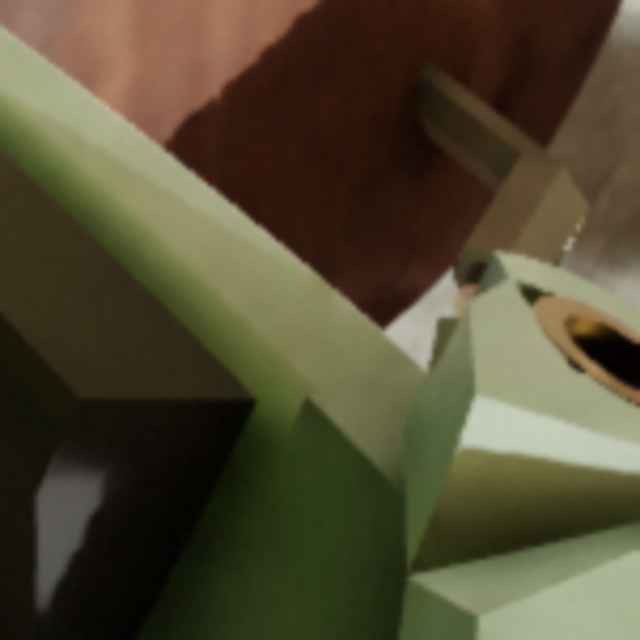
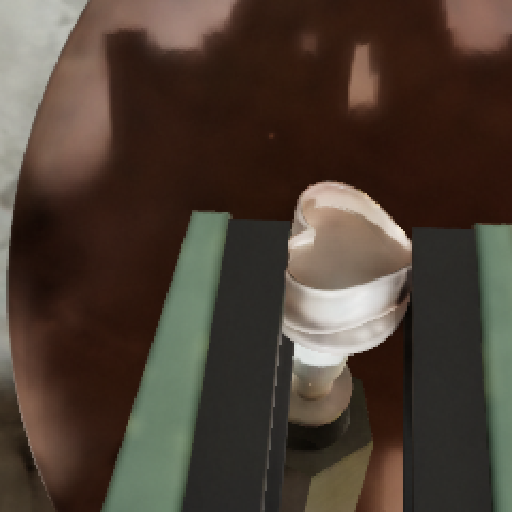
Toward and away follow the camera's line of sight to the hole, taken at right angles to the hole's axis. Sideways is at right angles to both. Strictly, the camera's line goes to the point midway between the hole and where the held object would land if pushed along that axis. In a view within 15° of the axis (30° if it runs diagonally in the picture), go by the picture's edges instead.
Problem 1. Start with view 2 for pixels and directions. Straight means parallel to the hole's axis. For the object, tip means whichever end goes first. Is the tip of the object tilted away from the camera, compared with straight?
Yes
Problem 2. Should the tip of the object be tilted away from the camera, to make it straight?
No
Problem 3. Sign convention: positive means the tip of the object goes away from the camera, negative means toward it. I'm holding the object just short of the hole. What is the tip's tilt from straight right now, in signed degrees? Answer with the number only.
16
